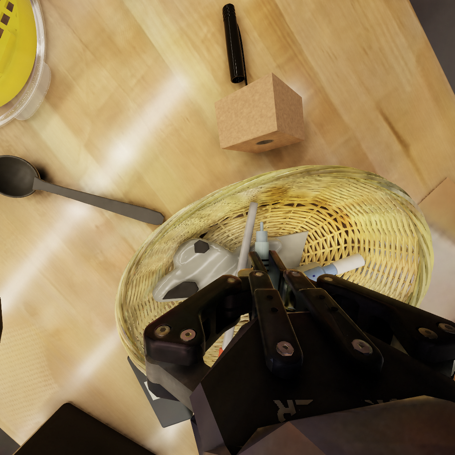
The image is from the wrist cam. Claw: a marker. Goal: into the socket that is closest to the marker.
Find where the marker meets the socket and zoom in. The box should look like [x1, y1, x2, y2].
[170, 120, 350, 300]
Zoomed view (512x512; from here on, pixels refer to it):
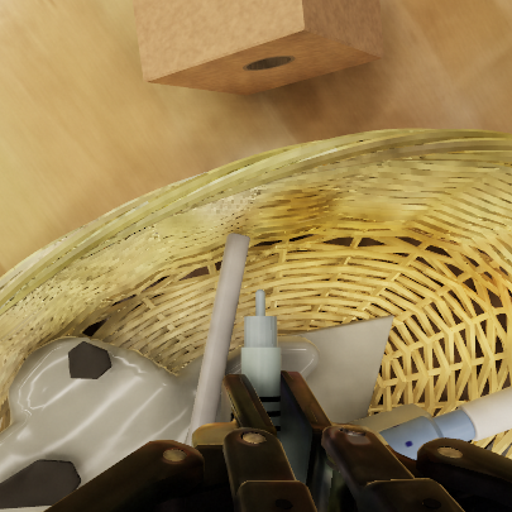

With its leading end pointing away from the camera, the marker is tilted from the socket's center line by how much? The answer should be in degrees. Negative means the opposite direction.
14.8

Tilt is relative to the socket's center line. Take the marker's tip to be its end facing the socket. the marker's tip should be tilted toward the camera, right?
yes

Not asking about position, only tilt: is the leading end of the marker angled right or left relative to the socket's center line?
Right

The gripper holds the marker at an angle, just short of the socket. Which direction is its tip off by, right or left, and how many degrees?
Right, 5.5 degrees

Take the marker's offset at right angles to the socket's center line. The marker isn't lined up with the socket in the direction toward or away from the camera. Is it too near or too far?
Too far

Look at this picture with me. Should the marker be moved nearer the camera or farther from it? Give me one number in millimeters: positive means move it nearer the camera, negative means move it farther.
+3.6 mm
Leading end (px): (260, 288)
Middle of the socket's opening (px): (268, 63)
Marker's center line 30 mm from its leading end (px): (261, 394)
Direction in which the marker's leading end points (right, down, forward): [0.00, -1.00, 0.08]
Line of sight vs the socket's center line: 78.2°
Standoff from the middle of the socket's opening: 0.0596 m
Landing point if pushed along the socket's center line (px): (235, 72)
